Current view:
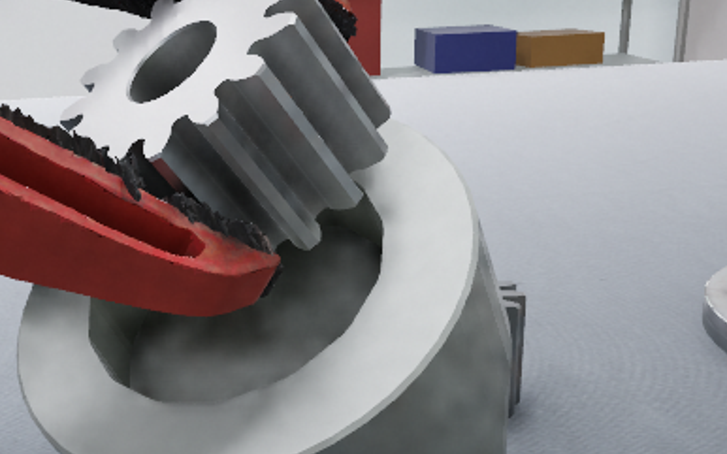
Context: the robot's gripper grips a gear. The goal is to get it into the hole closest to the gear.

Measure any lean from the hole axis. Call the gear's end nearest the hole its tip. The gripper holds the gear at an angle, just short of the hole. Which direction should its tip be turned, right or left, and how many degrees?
Left, 11.1 degrees
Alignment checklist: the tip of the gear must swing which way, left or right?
left
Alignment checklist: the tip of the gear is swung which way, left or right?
right
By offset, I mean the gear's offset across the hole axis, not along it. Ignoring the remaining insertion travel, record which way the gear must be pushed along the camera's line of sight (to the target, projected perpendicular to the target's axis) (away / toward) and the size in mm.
Toward, 8.4 mm
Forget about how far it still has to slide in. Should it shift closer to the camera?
Yes
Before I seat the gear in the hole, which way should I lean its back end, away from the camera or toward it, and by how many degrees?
Toward the camera, by 7.1 degrees.
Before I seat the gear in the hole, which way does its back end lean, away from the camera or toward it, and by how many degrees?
Away from the camera, by 7.1 degrees.
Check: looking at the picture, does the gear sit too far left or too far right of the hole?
Too far right
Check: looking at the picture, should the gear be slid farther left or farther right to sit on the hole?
Farther left
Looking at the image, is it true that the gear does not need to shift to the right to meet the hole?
Yes
